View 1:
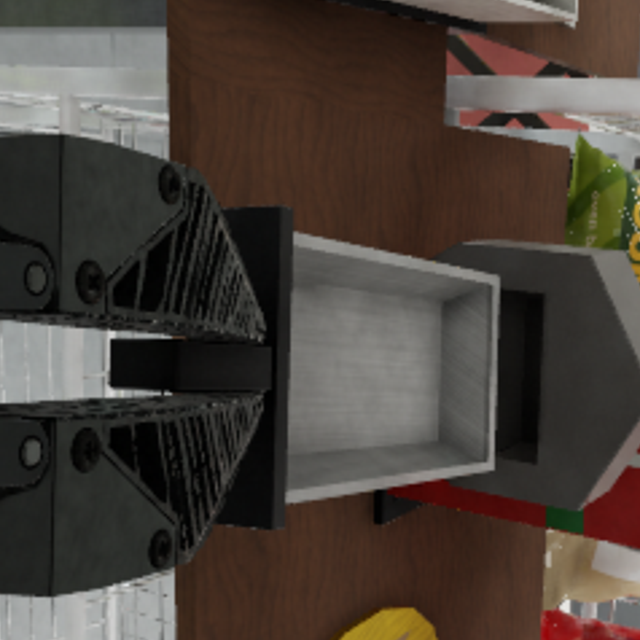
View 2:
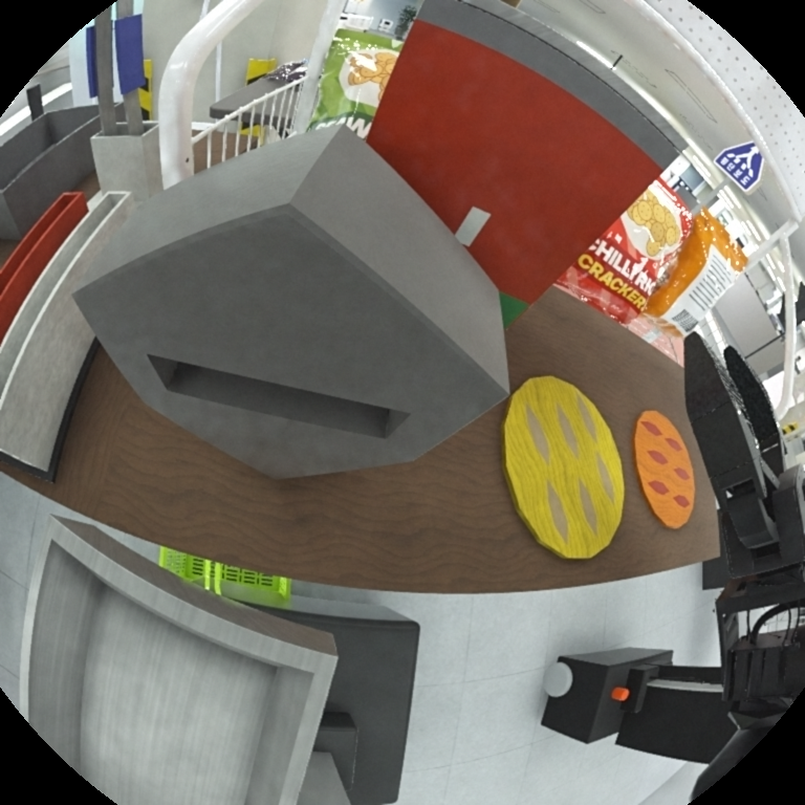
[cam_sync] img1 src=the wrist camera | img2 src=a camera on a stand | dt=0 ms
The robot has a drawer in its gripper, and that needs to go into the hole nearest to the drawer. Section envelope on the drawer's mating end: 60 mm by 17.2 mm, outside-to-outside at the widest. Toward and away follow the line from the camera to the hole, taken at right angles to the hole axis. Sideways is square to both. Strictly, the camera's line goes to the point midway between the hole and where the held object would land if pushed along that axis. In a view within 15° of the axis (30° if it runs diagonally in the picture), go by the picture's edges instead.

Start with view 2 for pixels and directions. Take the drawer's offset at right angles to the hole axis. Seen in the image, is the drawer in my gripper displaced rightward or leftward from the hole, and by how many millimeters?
Leftward, 11.4 mm

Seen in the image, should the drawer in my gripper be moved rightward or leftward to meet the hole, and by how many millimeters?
Rightward, 11.4 mm

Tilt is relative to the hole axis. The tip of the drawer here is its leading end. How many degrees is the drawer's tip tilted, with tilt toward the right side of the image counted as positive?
10°

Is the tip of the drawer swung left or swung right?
It's swung right.

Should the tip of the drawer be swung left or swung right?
It should be swung left.

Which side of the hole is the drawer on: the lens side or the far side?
the lens side
